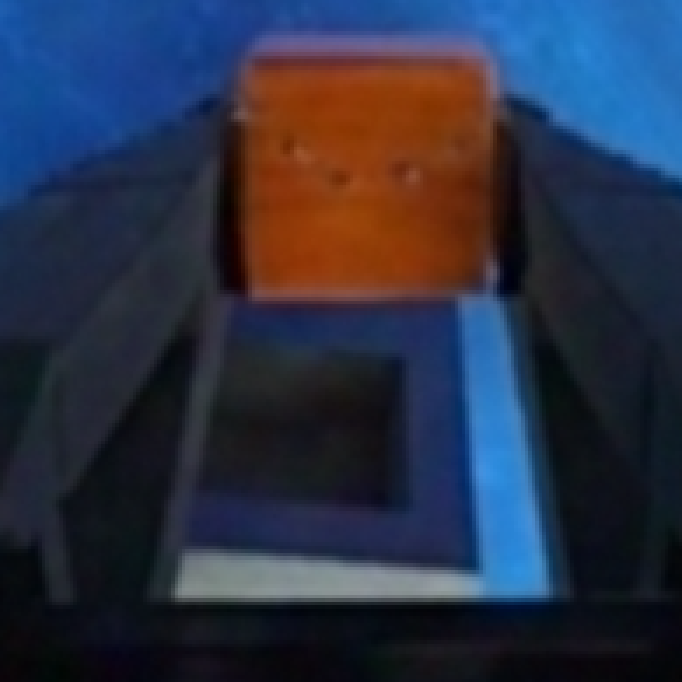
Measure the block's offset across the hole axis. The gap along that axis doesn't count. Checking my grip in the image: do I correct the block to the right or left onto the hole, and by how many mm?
Left, 3.9 mm
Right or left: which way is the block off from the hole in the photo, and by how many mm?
Right, 3.9 mm
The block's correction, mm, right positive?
-3.9 mm
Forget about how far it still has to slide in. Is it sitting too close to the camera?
Yes
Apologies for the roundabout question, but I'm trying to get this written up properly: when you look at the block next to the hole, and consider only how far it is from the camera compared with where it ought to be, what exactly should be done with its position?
Move it farther from the camera
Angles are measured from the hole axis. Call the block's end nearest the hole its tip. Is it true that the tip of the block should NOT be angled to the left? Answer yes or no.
no
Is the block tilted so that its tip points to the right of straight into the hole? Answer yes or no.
yes
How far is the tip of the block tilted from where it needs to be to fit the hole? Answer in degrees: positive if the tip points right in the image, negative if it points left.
+11°
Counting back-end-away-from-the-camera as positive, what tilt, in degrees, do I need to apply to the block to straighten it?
-25 degrees
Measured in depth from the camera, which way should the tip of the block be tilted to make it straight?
Away from the camera
